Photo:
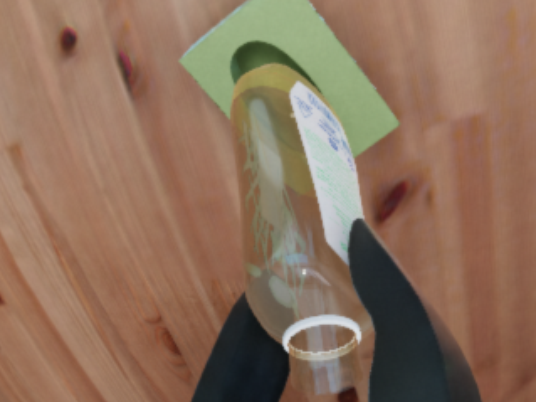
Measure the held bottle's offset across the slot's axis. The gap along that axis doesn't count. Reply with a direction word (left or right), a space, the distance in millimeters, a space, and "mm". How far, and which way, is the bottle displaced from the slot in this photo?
right 3.8 mm

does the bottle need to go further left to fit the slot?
yes

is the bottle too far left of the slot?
no

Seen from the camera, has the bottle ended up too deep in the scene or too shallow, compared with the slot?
Too shallow

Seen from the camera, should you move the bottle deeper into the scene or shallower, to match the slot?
Deeper

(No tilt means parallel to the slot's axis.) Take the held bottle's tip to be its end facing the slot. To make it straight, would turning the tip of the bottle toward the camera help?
No

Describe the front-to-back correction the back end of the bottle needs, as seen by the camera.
Leaning toward the camera

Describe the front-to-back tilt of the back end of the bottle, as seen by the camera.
Leaning away from the camera
